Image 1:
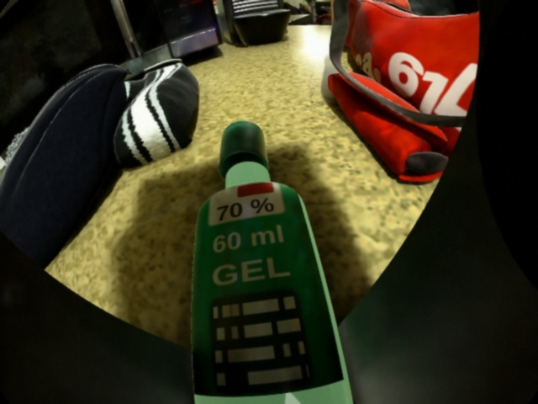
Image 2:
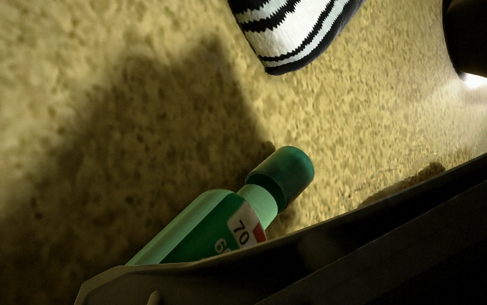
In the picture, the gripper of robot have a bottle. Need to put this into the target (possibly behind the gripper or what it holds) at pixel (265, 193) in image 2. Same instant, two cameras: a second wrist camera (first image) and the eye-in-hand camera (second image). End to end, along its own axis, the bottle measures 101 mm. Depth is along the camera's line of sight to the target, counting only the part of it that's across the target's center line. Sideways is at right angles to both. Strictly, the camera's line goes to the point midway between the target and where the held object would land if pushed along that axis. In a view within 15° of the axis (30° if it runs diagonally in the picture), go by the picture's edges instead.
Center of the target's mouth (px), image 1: [243, 170]
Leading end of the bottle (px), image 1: [247, 179]
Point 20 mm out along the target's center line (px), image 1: [244, 205]
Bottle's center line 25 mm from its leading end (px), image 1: [251, 226]
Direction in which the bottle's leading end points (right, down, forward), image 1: [-0.12, -0.73, 0.67]
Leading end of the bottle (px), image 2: [258, 202]
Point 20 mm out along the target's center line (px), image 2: [238, 219]
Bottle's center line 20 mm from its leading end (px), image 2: [232, 231]
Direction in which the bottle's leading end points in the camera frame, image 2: [0.53, -0.49, 0.69]
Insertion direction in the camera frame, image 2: [0.58, -0.46, 0.67]
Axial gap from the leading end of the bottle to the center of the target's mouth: 0.005 m
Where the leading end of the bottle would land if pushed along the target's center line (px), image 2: [264, 196]
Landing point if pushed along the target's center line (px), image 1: [247, 171]
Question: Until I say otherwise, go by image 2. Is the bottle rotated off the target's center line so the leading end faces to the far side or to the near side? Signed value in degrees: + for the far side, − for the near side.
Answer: +1
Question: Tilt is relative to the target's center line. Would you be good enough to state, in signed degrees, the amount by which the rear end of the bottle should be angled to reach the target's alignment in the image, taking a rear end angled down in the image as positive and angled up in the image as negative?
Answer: -3°
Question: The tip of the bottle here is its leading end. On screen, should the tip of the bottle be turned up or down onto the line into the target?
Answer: down
